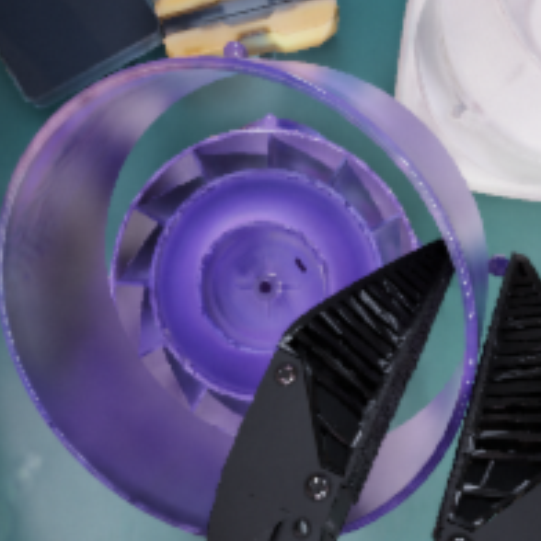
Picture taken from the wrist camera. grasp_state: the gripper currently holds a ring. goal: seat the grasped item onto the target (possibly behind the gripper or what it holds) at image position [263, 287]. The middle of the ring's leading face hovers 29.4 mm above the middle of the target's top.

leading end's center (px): [278, 281]
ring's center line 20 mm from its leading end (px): [256, 300]
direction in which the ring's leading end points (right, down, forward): [0.23, -0.31, 0.92]
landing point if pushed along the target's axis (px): [282, 281]
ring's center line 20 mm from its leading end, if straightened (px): [274, 282]
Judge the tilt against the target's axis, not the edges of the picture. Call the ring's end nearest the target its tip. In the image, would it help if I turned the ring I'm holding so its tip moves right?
No
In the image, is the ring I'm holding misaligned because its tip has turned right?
Yes
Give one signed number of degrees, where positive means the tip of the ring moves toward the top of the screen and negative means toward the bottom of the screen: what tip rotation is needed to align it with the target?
-15
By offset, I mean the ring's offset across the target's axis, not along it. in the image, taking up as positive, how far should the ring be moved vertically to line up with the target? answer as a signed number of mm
-2.4 mm
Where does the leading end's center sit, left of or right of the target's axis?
right
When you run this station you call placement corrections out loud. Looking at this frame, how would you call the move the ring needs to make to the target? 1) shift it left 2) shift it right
1
